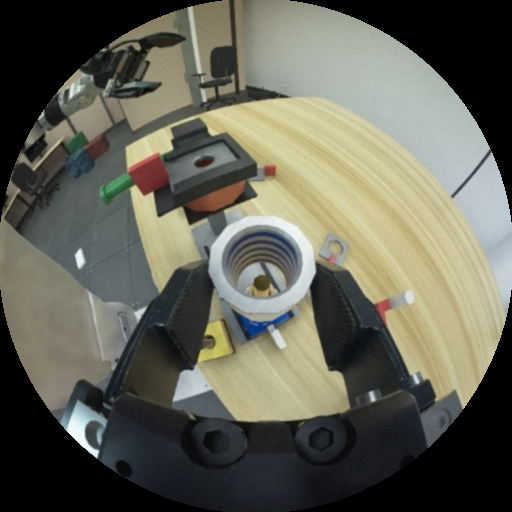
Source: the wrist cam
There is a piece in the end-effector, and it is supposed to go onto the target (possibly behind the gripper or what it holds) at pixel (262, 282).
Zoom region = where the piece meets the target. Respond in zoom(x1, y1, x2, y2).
zoom(200, 240, 310, 350)
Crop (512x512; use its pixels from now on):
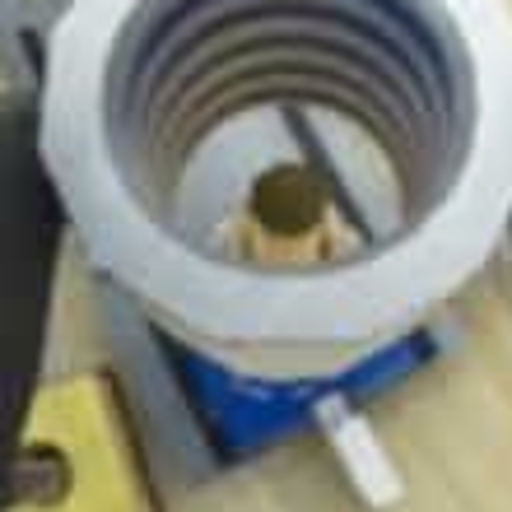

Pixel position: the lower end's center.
(288, 212)

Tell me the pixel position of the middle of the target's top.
(289, 200)

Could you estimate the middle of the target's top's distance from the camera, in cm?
12.0 cm

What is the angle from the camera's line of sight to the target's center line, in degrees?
15

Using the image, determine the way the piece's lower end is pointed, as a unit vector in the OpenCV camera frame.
[0.03, 0.41, 0.91]

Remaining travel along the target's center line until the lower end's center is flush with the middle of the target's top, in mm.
Hard to tell from this far: about 0 to 13 mm. A closer look would help.

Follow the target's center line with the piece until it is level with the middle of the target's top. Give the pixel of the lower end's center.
(287, 217)

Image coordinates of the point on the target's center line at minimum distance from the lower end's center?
(289, 194)

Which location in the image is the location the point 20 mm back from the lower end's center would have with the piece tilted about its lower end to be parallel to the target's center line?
(291, 171)

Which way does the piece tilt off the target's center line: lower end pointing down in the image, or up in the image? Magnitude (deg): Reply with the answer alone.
1° down

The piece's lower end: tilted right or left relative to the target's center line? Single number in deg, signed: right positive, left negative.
1

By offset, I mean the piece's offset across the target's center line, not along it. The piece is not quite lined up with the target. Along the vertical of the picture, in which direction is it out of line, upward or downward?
Downward

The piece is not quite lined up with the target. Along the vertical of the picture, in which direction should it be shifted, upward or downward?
Upward

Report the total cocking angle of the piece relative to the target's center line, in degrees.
1
